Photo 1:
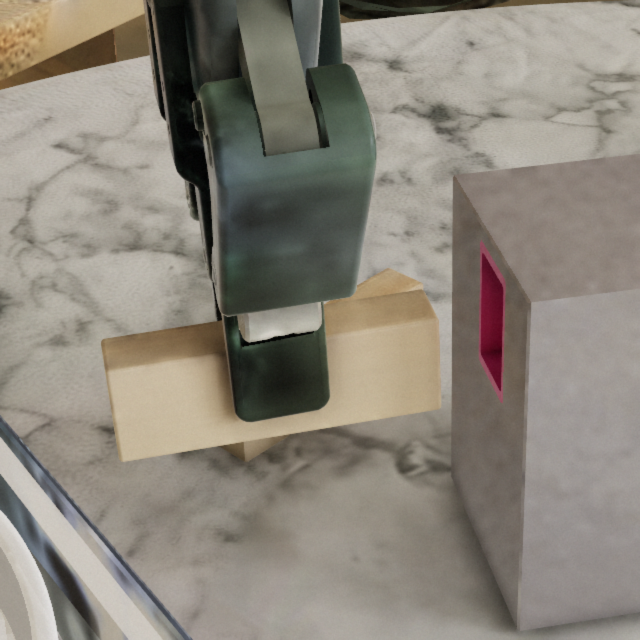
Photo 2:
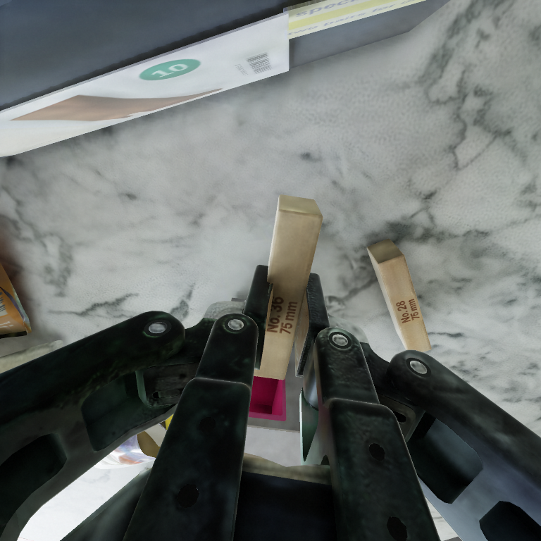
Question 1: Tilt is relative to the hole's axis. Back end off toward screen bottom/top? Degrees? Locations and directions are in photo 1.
Toward screen bottom, 2°
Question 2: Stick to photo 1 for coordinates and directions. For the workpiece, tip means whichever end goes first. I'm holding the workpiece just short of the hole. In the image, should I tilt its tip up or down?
Down
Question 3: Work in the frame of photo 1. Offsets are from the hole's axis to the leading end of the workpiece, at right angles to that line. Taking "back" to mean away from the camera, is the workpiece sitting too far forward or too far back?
too far back
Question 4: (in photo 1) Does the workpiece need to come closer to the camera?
Yes.
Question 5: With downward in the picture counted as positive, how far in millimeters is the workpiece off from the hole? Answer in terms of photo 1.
+4.4 mm
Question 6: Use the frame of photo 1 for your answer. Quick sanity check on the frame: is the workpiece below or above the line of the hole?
Below
